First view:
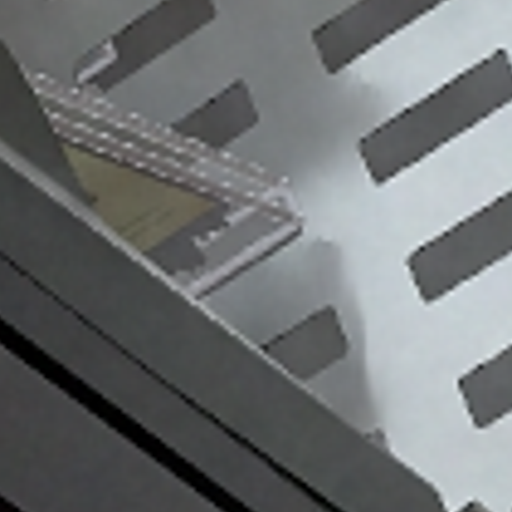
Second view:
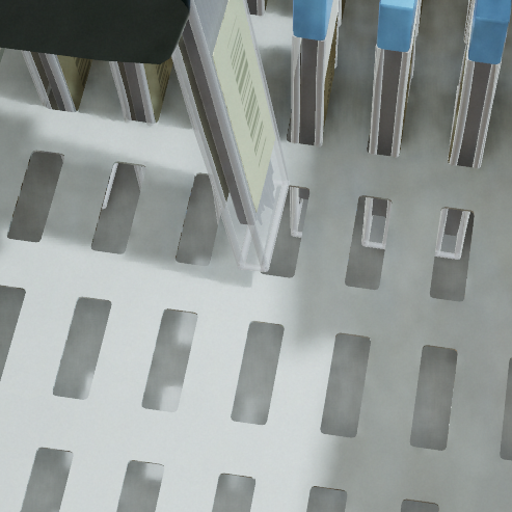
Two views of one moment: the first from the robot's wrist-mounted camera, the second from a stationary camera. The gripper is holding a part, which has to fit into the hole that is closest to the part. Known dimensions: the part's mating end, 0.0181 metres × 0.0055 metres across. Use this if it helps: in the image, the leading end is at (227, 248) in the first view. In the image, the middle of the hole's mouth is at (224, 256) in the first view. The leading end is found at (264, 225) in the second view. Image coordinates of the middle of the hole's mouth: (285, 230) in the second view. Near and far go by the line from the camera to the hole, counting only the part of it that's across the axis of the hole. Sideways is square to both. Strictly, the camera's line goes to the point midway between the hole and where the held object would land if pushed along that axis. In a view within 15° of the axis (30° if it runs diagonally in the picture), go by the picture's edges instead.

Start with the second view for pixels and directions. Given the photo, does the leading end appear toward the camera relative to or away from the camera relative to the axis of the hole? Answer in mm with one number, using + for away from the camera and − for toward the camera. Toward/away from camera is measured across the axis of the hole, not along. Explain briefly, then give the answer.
The second view: leading end at (264, 225), hole at (285, 230)
The first view: leading end at (227, 248), hole at (224, 256)
Let g be the gap along the axis, d the offset away from the second view's camera, and s the offset to the right in the second view
s ≈ -3.4 mm
In the second view it looks 0.8 mm out along the axis: 0.5 g + 0.87 d + 0.01 s = 0.8
In the first view it looks -0.7 mm across the axis (down is positive): 0.94 d - 0.33 s = -0.7
Solving: g = 5.0 mm, d = -1.9 mm
Answer: -1.9
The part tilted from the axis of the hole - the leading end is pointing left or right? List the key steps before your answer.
Leading end at (264, 225)
50 mm back along its center line: (206, 13)
If it were straight, that would be at (251, 33)
The difference has a component of 44.6 px left
At about 7.71 px/mm, that's 44.6 / 7.71 = 5.8 mm
Its tail end leans asin(5.8 / 50) = 7° that way, so its leading end points right
Answer: right
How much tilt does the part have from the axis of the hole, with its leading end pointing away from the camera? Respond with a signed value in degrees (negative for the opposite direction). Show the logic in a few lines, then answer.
If it were straight, the part would be seen about 30° from end-on
It's seen about 35° from end-on
Its tail end leans 35 - 30 = 5° away from the camera, so its leading end points toward the camera
Answer: -5
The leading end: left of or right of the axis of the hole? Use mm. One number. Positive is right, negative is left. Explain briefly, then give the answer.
Leading end at (264, 225), hole at (285, 230)
Gap along the axis ≈ 5.2 mm
Pushed straight in, it lands at (265, 241)
Its miss has a component of 20.3 px left
Scale that way ≈ 6.03 px/mm
Offset = 20.3 / 6.03 = 3.4 mm
Answer: -3.4
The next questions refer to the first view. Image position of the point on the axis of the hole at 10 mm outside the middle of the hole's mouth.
(170, 222)
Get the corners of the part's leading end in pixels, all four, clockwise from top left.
(146, 271), (290, 177), (310, 225), (164, 318)
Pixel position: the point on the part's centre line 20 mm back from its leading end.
(114, 207)
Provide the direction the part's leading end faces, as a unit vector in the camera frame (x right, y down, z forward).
[0.49, 0.23, 0.84]
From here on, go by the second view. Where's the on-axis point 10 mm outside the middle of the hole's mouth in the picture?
(284, 199)
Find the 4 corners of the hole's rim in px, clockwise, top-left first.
(276, 182), (311, 187), (294, 279), (258, 274)
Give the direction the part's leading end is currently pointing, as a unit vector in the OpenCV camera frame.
[0.08, 0.51, 0.86]
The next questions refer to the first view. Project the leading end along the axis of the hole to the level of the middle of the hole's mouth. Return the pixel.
(254, 265)
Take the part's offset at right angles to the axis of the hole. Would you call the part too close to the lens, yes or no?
Yes
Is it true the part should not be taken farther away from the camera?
No
